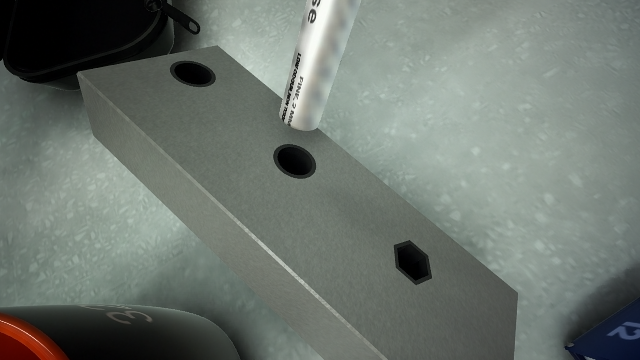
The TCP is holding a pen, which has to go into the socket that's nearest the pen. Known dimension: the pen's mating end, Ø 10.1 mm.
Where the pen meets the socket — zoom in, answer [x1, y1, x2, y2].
[120, 0, 390, 270]
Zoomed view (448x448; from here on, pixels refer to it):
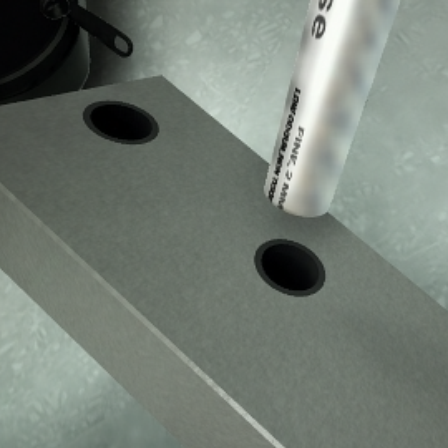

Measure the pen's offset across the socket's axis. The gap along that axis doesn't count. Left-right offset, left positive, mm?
4 mm

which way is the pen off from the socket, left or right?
left

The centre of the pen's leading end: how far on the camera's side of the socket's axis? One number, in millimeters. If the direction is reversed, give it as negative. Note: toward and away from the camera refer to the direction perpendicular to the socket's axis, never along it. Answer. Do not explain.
2

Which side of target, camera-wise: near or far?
Near.

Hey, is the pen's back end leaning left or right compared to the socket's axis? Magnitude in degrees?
7° left

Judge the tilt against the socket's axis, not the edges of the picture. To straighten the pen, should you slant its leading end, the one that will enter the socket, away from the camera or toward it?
away

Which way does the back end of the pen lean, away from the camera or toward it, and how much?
Away from the camera, 11 degrees.
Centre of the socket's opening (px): (290, 266)
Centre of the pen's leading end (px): (295, 201)
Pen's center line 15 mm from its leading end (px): (325, 102)
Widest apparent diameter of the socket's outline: 61 px
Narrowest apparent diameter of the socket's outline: 42 px
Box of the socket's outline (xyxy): [261, 243, 319, 290]
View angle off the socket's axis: 46°
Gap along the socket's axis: 15 mm
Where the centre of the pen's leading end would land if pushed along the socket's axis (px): (268, 265)
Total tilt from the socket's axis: 13°
